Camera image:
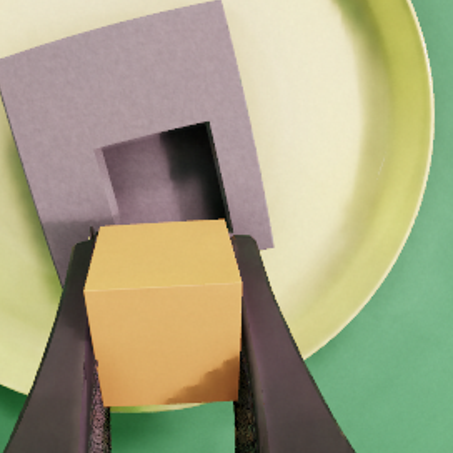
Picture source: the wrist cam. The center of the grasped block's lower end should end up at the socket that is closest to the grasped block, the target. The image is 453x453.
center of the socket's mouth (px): (165, 191)
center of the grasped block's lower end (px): (165, 277)
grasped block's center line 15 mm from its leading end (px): (166, 310)
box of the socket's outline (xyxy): [93, 120, 233, 258]
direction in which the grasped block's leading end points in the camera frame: [0.02, -0.50, 0.87]
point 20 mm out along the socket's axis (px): (167, 210)
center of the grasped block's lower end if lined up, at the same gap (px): (166, 204)
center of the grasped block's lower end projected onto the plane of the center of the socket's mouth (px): (164, 257)
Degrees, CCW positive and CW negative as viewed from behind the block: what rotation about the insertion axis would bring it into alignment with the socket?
10°
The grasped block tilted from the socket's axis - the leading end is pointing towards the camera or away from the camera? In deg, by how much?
7° towards
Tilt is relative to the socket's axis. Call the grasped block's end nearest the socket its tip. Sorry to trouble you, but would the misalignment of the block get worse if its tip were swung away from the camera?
No
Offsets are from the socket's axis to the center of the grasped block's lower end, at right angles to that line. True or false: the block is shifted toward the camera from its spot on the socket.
False
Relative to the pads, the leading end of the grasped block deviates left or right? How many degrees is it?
0°
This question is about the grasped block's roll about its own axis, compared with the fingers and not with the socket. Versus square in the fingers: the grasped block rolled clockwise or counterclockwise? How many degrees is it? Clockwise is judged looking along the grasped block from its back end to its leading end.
0°
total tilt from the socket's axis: 7°
